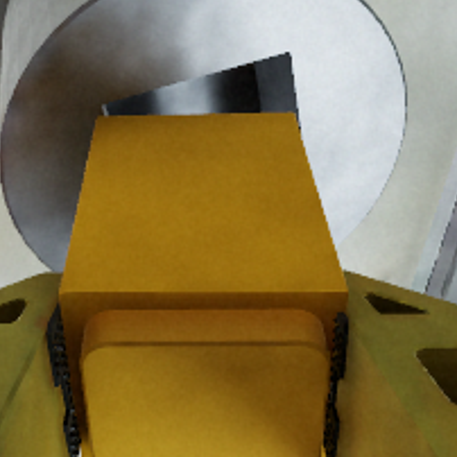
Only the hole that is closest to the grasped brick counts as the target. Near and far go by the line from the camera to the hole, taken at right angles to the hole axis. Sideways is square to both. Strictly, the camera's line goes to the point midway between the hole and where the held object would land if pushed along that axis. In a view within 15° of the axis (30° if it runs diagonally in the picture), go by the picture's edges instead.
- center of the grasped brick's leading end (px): x=196, y=194
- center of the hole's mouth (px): x=213, y=156
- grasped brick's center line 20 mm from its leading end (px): x=199, y=279
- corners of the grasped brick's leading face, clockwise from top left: x=96, y=115, x=294, y=111, x=286, y=264, x=110, y=266
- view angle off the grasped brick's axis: 37°
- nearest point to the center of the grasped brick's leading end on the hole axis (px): x=220, y=171
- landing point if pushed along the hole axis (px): x=190, y=178
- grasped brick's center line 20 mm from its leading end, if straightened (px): x=229, y=278
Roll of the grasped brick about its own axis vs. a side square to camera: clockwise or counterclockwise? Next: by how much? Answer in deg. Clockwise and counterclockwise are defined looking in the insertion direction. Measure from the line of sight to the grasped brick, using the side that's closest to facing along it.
clockwise, 1°
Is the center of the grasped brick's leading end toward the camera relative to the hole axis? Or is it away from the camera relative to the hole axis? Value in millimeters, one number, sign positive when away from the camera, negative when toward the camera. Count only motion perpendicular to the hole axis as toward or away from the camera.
2.4
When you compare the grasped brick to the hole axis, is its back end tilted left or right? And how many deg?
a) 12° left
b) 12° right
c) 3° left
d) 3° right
a
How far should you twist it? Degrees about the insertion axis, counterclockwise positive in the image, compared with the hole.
+10
